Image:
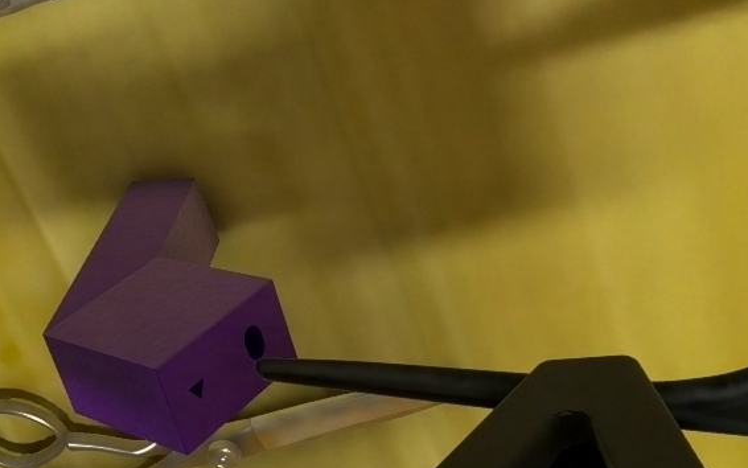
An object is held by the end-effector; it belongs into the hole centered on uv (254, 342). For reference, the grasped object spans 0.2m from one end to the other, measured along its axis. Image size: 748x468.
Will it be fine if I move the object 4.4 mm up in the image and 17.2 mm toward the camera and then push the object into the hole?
Not yet. That move goes the wrong way. Tilt the object's rear end 8° down in the image and 8° toward the camera, pivoting on its leading end. Shift the object 4.4 mm up in the image and 17.2 mm away from the camera. Then guide it straight in.
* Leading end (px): [257, 368]
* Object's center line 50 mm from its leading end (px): [524, 391]
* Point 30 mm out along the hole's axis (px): [368, 371]
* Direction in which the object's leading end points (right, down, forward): [-0.86, 0.05, 0.51]
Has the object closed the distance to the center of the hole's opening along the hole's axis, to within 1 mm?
No
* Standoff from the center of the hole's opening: 19.7 mm
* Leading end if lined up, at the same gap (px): [326, 361]
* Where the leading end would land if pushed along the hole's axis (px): [184, 348]
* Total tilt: 11°
